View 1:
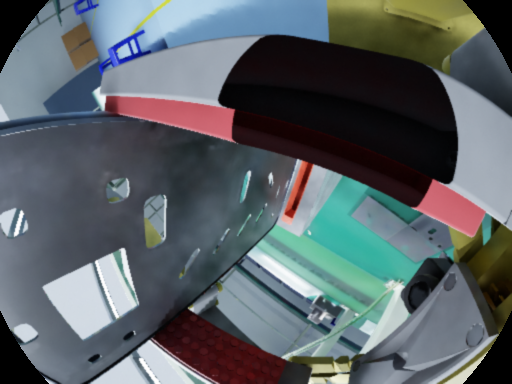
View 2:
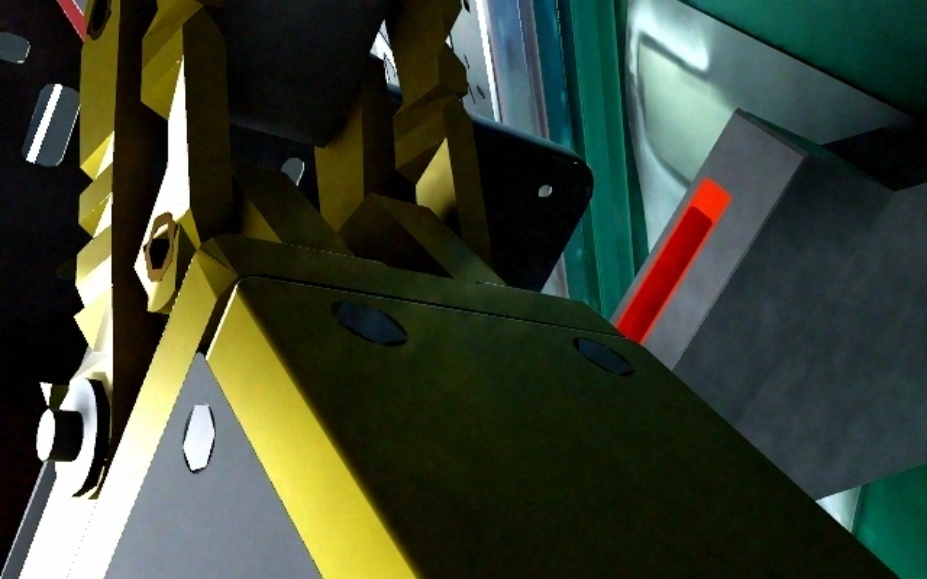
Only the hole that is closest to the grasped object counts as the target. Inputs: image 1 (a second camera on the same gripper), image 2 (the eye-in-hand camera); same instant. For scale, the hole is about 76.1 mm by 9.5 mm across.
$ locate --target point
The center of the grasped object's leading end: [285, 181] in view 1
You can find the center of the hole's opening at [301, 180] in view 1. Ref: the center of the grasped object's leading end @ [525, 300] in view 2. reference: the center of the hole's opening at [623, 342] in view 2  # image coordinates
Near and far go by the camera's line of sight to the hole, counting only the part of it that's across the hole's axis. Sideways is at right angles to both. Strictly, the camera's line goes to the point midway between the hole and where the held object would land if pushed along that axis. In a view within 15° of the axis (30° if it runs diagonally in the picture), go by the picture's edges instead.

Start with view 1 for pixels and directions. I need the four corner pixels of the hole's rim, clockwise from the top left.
[310, 137], [321, 141], [292, 218], [284, 214]
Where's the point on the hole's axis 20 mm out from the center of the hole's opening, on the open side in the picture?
[294, 183]
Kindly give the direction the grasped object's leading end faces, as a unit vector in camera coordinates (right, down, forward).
[0.45, -0.23, 0.86]
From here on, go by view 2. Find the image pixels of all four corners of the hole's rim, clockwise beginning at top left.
[691, 203], [713, 221], [560, 470], [545, 447]
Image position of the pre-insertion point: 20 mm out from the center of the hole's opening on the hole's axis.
[562, 326]
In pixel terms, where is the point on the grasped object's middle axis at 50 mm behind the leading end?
[343, 258]
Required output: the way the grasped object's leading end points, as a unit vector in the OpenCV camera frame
[0.79, 0.18, 0.58]
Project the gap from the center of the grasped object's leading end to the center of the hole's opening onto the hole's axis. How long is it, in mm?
31 mm
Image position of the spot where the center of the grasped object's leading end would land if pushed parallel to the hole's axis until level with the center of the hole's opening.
[620, 325]
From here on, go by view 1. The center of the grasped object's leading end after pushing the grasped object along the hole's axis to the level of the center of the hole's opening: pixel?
[298, 175]
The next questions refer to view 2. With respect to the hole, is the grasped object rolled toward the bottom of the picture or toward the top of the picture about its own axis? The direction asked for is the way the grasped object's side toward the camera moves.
up
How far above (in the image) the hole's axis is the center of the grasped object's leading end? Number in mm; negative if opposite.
+4
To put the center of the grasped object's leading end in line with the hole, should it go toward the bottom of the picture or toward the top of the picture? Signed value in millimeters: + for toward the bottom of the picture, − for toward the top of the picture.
+4
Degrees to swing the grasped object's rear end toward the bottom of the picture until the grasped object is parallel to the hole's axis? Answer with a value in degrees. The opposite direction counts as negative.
-1
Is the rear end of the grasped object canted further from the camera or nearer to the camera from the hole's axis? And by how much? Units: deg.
nearer, 4 degrees
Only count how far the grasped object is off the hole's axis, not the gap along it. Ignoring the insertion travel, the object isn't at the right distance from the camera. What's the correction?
Bring it closer to the camera.
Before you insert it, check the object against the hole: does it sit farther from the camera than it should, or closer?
Farther
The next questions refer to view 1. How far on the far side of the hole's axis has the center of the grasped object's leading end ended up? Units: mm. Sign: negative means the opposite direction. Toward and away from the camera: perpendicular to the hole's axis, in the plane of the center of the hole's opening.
+1
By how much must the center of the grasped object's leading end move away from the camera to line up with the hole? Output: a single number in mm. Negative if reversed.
-1
